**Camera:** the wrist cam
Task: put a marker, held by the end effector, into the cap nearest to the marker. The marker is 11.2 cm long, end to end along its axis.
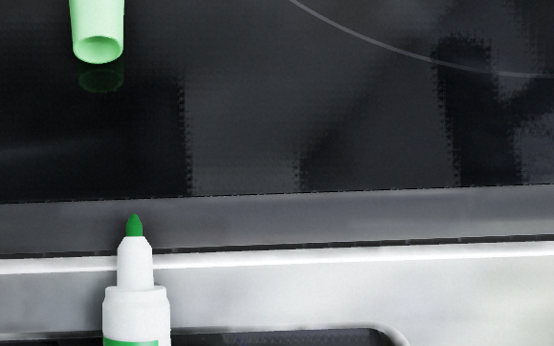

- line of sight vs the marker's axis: 88 degrees
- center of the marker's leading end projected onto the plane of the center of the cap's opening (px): (123, 51)

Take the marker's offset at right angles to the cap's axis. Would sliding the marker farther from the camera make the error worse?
Yes
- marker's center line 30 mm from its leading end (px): (136, 331)
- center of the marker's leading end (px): (133, 214)
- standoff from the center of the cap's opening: 53 mm
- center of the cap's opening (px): (98, 49)
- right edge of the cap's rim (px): (120, 48)

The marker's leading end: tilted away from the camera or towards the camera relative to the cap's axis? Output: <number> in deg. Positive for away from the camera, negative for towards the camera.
-13
